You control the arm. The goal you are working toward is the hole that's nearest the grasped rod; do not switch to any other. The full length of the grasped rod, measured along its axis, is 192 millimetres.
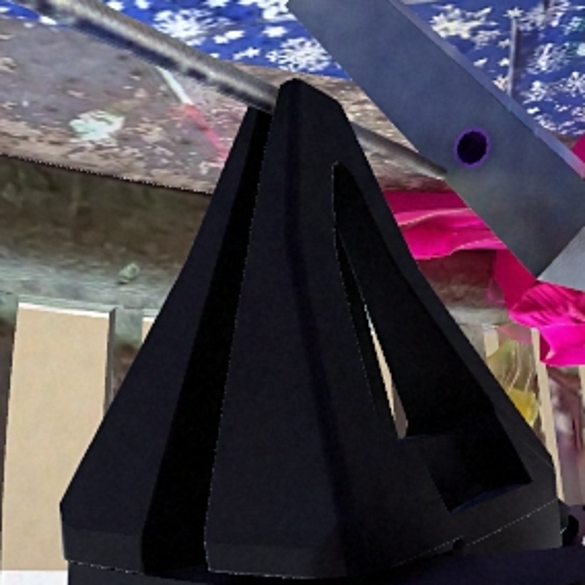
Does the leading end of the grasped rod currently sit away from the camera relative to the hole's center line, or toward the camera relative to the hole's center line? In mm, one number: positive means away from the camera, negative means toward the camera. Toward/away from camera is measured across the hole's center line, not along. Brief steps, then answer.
Leading end at (444, 174), hole at (471, 147)
Gap along the axis ≈ 0.2 mm
Pushed straight in, it lands at (444, 174)
Its miss has a component of 12.4 px away from the camera
Scale that way ≈ 3.51 px/mm
Offset = 12.4 / 3.51 = 3.5 mm
Answer: 3.5
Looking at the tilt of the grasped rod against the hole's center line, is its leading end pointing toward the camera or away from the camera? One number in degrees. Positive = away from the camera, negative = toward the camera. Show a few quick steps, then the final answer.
If it were straight, the grasped rod would be seen about 34° from end-on
It's seen about 28° from end-on
Its rear end leans 34 - 28 = 6° toward the camera, so its leading end points away from the camera
Answer: 6
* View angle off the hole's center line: 33 deg
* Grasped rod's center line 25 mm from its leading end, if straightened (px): (383, 147)
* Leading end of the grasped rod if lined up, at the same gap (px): (471, 147)
